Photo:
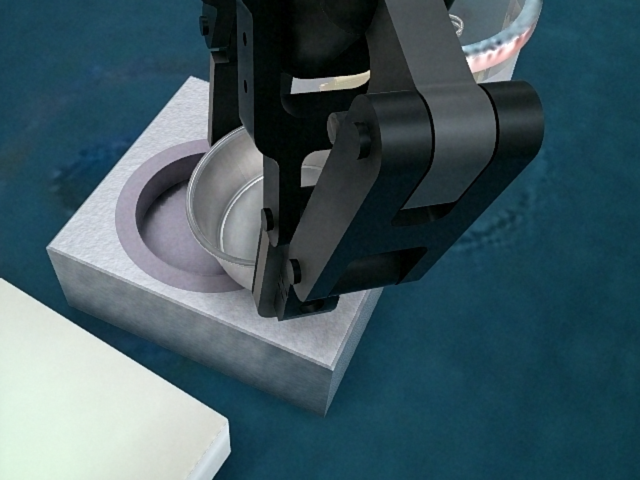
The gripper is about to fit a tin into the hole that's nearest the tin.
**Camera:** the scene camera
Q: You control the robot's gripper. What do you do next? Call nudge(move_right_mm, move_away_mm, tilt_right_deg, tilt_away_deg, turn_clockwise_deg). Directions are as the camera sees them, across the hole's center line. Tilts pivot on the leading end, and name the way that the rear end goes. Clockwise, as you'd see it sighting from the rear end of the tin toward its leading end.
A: nudge(-23.1, 13.9, 16, 4, 0)
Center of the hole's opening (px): (215, 209)
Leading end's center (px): (291, 227)
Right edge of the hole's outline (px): (294, 209)
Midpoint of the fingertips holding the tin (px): (268, 212)
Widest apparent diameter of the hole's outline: 159 px
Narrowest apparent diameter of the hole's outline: 123 px
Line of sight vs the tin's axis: 35°
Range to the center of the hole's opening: 23.1 cm
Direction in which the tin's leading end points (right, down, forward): [0.20, 0.51, 0.83]
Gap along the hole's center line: 8.8 mm
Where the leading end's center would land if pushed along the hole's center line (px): (290, 244)
